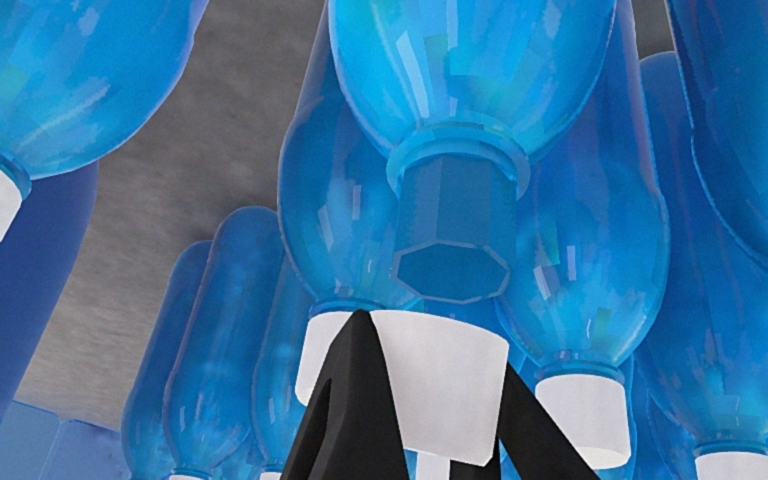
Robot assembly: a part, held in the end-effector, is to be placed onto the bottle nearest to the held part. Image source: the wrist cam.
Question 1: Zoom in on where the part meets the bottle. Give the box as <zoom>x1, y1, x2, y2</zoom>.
<zoom>280, 160, 600, 480</zoom>
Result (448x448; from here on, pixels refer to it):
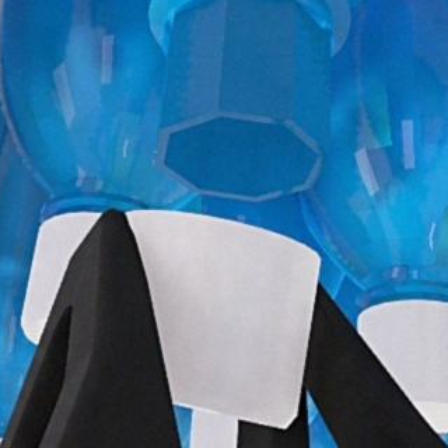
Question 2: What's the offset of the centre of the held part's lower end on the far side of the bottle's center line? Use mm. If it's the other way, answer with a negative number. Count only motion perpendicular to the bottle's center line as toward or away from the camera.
13
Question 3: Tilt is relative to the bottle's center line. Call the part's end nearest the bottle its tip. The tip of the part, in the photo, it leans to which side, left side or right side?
right
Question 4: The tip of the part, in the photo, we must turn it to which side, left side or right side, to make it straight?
left
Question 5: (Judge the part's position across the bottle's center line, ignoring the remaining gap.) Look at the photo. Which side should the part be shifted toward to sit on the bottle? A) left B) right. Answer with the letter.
B
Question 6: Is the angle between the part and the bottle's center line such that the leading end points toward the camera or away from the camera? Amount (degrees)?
Toward, 13°
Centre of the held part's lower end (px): [217, 241]
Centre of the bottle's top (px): [239, 159]
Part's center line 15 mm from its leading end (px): [198, 341]
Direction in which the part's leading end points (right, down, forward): [0.22, -0.92, 0.32]
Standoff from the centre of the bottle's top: 7 mm
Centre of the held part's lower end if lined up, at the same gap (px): [236, 202]
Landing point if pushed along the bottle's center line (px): [220, 201]
